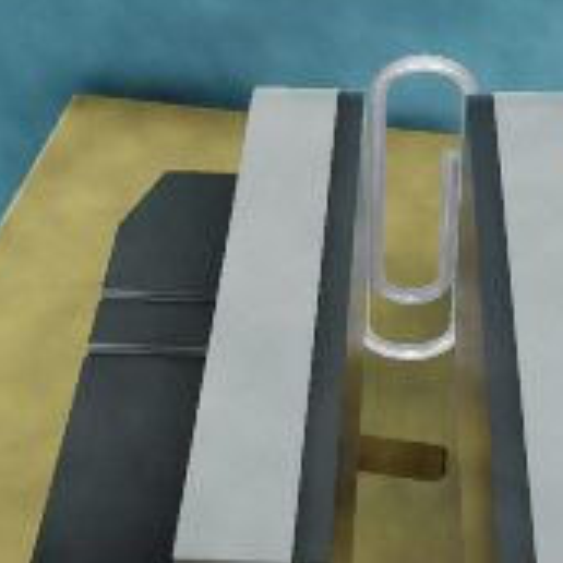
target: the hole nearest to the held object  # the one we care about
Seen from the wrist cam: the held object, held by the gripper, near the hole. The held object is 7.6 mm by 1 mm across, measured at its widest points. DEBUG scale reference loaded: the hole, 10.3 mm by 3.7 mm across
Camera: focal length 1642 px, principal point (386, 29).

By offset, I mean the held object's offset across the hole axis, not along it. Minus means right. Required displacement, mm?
1.9 mm
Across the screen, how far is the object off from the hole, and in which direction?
1.9 mm to the right
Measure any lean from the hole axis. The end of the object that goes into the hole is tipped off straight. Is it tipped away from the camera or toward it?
away
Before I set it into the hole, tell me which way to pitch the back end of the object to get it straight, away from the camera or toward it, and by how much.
Away from the camera by 10°
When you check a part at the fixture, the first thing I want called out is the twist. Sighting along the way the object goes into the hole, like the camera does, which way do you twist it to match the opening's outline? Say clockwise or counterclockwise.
clockwise
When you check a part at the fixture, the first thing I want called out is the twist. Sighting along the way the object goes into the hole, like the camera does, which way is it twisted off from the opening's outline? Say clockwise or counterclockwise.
counterclockwise
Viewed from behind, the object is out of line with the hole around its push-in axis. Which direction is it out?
Counterclockwise
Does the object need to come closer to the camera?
No.
